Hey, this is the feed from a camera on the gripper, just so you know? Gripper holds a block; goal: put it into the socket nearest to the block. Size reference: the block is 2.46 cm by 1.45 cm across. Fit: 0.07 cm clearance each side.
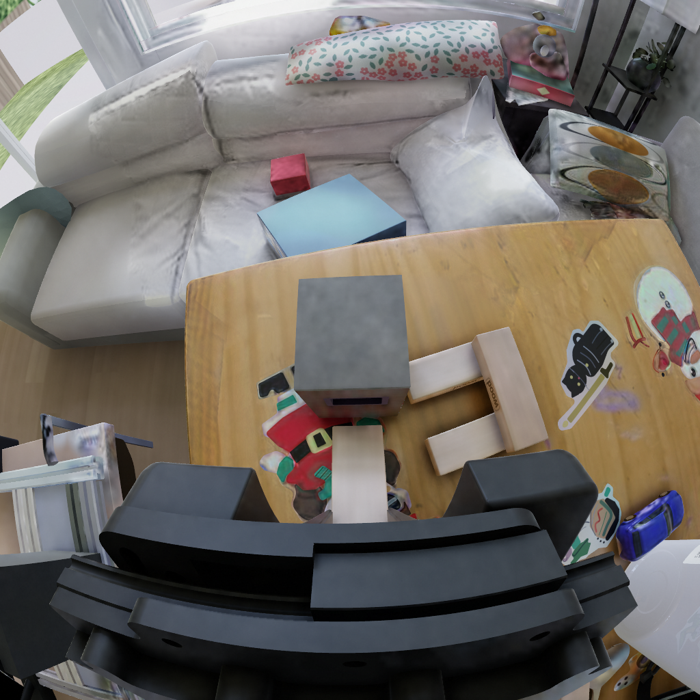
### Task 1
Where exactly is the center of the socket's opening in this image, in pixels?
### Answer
[356, 401]
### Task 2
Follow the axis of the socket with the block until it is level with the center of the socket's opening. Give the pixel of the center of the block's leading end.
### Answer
[356, 402]
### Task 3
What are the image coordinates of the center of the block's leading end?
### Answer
[357, 432]
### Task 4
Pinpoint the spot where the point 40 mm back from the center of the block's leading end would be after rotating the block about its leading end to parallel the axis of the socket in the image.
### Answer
[358, 510]
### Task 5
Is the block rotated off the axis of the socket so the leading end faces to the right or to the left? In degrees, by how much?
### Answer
Left, 1°
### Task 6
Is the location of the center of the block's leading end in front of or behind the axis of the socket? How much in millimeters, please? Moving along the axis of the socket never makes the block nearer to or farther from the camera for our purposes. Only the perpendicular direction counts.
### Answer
Can't tell exactly from this view: somewhere between 6.0 mm in front and 5.0 mm behind. I'd look again from closer, or from another side.
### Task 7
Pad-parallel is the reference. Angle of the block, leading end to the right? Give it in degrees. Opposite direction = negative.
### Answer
0
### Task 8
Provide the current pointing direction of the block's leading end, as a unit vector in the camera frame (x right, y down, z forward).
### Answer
[-0.02, -0.73, 0.68]
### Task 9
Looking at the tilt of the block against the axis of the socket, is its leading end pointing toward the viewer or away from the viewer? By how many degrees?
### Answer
Away, 23°
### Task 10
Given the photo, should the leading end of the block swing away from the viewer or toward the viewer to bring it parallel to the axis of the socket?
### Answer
Toward
